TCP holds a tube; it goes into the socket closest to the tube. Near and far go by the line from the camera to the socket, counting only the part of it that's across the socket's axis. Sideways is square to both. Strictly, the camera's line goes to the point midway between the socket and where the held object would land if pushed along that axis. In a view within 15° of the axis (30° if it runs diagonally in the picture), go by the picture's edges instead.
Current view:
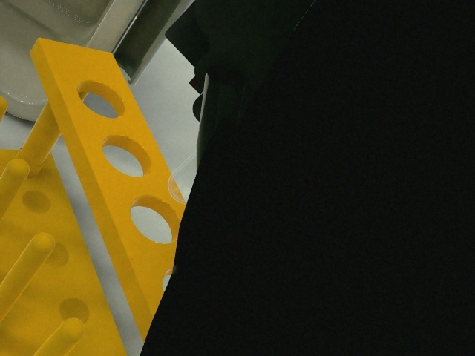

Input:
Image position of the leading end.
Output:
[174, 196]
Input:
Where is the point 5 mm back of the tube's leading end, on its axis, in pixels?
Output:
[183, 188]
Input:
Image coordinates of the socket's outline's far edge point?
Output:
[169, 204]
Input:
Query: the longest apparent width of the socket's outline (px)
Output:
57 px
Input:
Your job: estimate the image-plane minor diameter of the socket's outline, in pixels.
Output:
39 px
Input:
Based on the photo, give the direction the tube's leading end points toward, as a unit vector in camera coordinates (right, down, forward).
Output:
[-0.72, 0.63, 0.28]
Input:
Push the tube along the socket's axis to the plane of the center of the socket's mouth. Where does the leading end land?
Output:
[161, 211]
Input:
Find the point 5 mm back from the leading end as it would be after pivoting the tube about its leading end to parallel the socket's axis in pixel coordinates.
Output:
[181, 189]
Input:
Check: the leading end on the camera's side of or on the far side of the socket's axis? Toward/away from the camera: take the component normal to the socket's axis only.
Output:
Far side
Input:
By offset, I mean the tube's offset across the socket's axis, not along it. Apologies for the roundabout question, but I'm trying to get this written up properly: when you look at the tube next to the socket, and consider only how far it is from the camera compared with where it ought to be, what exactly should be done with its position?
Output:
Move it closer to the camera
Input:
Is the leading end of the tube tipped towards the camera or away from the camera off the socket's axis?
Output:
Towards
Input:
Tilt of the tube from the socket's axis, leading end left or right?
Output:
Left
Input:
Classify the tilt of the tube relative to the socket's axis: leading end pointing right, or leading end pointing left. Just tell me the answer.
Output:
Left
